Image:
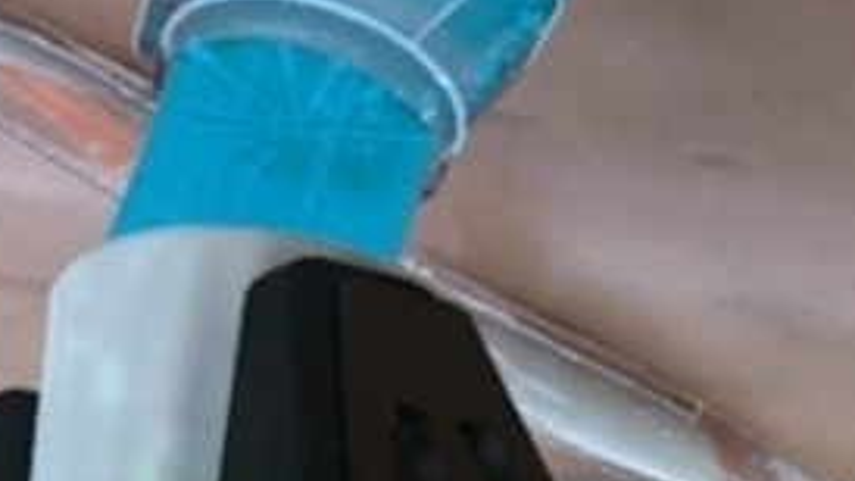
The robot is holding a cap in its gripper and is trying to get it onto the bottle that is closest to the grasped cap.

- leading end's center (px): [256, 317]
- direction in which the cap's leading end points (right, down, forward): [0.04, -0.92, 0.38]
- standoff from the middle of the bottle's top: 5 mm
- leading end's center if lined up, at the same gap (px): [211, 374]
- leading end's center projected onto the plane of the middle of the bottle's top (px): [282, 242]

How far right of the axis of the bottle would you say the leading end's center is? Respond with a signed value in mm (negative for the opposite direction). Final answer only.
1

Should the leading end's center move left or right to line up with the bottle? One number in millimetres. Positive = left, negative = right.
1

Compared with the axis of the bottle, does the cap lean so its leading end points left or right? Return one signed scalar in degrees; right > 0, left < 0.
-12.3

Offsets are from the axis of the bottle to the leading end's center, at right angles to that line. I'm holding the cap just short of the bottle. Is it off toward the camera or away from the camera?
It's off toward the camera.

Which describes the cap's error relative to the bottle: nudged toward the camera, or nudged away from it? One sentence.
It's nudged toward the camera.

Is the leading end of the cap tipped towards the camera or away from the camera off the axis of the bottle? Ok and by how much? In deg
towards, 1.1°
